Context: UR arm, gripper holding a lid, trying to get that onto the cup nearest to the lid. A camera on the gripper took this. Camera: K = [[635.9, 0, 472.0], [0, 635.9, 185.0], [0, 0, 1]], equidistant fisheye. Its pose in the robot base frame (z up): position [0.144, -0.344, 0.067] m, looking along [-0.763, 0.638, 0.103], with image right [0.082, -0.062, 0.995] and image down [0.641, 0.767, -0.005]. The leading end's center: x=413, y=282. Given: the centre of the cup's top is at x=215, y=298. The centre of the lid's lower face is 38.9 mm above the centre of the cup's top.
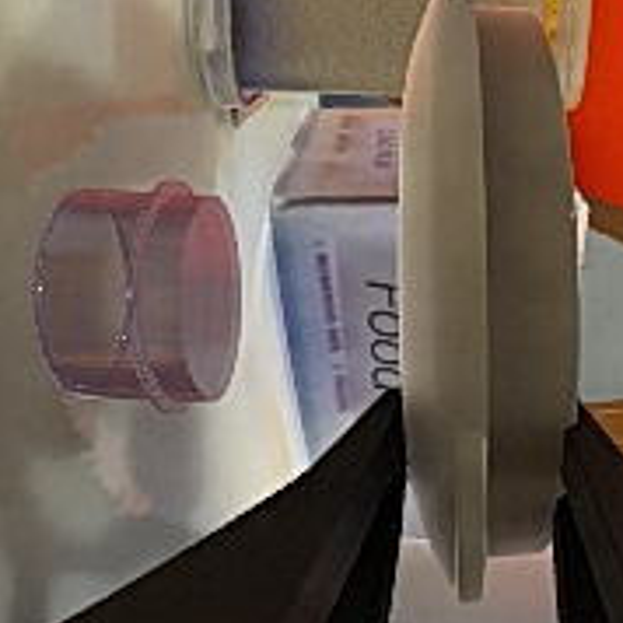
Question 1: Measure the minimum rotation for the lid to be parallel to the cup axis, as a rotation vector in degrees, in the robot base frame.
[-2, -2, 0]
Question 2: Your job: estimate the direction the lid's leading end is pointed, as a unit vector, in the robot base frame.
[-0.04, 0.04, -1.00]
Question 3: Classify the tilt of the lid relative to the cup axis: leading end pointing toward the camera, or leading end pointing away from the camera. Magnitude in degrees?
away, 3°
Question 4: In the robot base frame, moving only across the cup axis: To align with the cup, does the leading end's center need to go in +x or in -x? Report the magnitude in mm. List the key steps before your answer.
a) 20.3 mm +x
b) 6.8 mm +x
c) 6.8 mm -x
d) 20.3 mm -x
Move down in the image ≈ 3.5 mm, along [0.76, 0.65, 0.00]
Move away from the camera ≈ -27.1 mm, along [-0.65, 0.76, 0.00]
x: 3.5 × 0.76 + -27.1 × -0.65 = 20.3 mm
Final answer: a
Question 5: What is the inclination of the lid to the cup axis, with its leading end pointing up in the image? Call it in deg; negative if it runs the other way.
0
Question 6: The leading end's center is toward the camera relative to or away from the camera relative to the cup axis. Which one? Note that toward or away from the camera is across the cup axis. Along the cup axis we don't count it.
away
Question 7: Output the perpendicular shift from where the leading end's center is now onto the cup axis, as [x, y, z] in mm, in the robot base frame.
[20.3, -18.2, 0.0]
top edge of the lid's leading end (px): x=413, y=59
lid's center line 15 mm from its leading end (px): x=477, y=281
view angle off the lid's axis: 87°
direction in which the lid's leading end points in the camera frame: [-1.00, 0.01, -0.05]
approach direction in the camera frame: [-0.99, 0.00, -0.10]
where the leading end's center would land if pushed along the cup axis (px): x=249, y=282
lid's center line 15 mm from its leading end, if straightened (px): x=477, y=281
